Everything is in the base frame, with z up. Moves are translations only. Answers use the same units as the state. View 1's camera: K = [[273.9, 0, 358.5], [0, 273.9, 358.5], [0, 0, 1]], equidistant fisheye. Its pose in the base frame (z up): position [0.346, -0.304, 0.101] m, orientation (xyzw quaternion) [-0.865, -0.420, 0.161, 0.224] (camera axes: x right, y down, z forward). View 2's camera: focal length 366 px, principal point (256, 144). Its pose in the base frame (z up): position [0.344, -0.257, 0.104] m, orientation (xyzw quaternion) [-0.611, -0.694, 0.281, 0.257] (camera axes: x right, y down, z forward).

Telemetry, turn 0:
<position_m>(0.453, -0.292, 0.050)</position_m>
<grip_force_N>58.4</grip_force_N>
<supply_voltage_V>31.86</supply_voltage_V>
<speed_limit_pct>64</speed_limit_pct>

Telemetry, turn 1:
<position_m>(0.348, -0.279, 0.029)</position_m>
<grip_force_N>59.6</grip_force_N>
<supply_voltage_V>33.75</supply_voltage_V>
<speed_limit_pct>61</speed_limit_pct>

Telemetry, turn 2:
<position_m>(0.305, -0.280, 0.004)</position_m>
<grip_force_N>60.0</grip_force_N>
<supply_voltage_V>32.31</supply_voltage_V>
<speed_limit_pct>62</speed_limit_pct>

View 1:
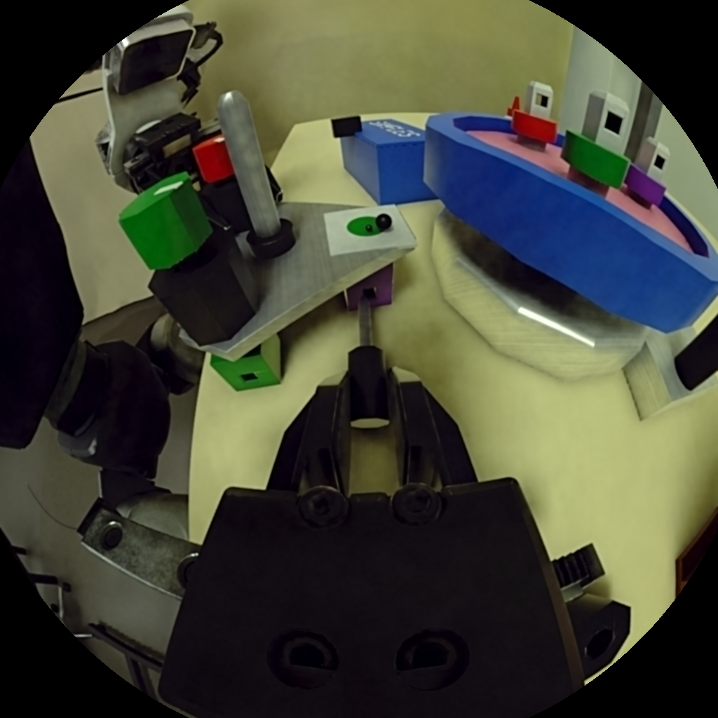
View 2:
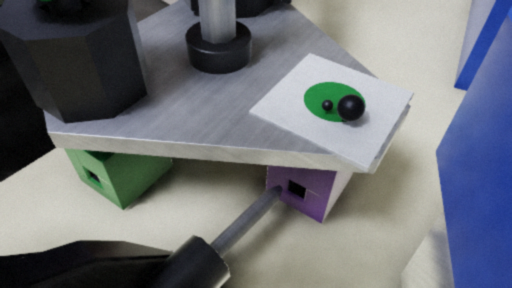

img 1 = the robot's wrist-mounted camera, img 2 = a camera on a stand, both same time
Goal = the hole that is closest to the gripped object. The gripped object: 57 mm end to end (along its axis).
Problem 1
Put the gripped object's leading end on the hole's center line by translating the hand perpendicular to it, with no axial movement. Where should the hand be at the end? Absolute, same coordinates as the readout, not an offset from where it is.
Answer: (0.307, -0.277, 0.001)

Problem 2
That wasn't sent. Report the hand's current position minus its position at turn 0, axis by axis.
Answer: (-0.148, 0.012, -0.046)

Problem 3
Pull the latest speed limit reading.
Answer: 62%

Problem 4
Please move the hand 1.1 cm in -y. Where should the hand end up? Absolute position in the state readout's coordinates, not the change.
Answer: (0.305, -0.291, 0.004)
